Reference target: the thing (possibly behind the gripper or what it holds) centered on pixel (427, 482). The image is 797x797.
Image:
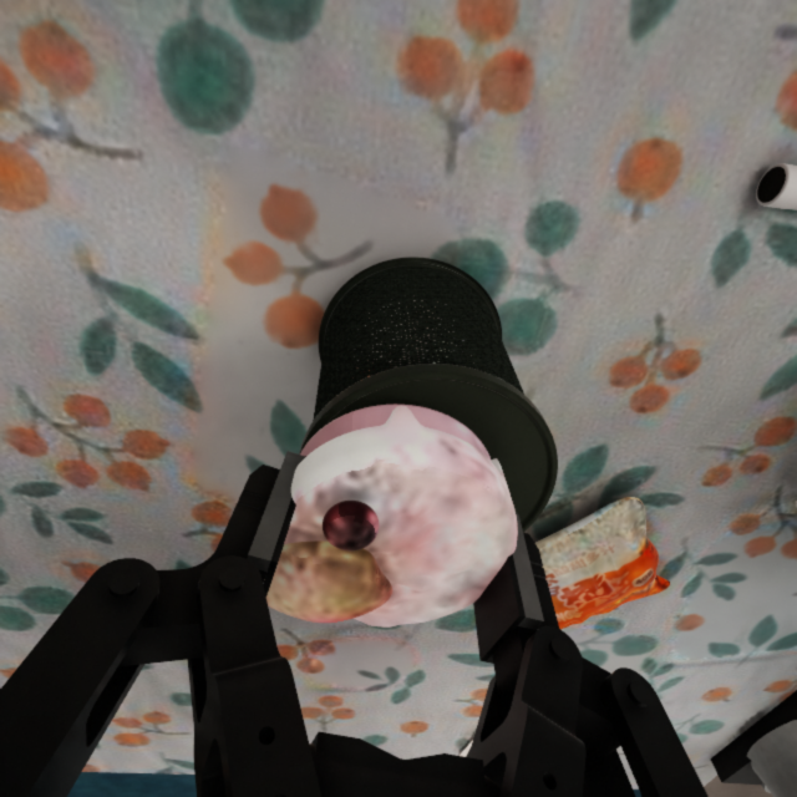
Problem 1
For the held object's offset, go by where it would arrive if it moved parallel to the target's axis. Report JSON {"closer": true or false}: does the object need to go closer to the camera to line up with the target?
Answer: {"closer": false}
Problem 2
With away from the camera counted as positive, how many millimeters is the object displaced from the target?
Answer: -4.7 mm
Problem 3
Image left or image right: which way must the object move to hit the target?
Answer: Image right
